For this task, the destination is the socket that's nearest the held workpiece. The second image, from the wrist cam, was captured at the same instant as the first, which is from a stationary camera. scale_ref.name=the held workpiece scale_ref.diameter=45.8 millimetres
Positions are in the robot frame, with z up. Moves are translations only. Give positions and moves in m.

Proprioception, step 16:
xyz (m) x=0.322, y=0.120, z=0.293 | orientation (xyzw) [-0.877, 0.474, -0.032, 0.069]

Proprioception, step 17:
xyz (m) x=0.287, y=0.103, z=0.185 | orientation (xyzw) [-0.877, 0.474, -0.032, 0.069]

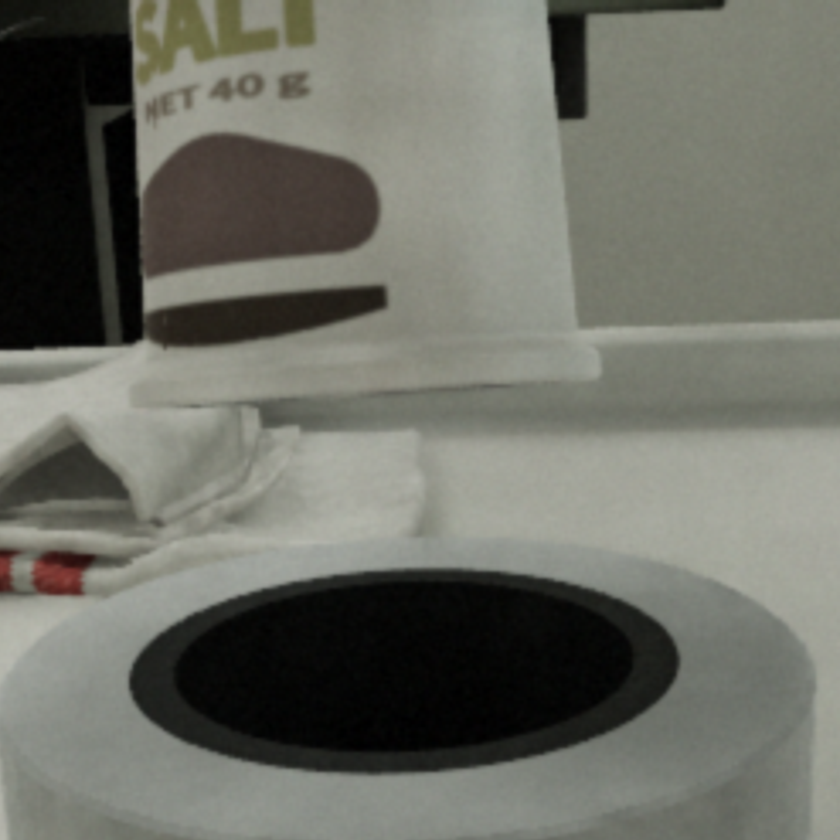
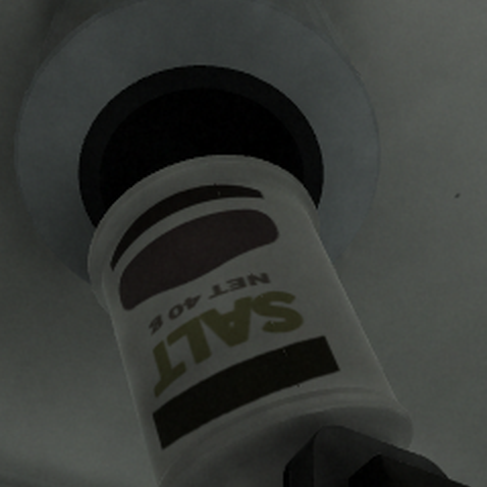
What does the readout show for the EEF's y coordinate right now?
0.103 m
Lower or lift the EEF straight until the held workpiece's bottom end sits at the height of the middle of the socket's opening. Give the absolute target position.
x=0.287, y=0.103, z=0.157
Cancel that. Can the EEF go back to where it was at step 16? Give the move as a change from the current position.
x=0.035, y=0.017, z=0.108
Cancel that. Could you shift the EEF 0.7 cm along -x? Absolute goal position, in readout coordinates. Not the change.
x=0.280, y=0.103, z=0.185
